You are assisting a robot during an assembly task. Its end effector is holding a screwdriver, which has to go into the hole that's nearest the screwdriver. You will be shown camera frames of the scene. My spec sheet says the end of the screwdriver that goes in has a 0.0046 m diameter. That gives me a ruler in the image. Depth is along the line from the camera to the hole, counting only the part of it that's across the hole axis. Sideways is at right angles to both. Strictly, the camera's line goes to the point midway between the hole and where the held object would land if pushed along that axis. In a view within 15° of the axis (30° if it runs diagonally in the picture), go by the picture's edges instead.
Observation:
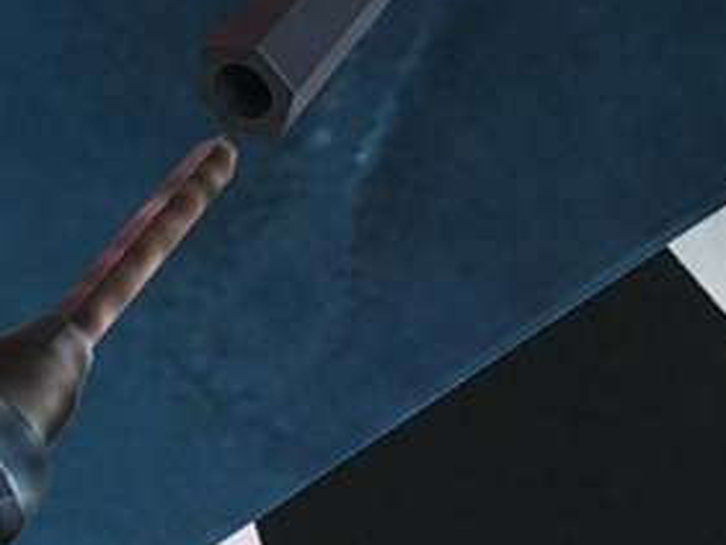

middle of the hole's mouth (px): (242, 91)
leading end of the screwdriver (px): (229, 142)
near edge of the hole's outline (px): (257, 73)
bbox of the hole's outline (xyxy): [213, 63, 272, 119]
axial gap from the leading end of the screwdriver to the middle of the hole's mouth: 10.7 mm
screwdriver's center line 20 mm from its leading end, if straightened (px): (127, 265)
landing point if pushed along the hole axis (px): (278, 83)

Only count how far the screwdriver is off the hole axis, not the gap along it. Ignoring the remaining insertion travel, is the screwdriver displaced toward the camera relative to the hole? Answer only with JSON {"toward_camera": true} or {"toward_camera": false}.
{"toward_camera": true}

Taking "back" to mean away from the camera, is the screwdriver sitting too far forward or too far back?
too far forward

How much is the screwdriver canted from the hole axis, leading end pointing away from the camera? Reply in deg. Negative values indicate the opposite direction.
6
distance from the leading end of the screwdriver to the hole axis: 4.7 mm
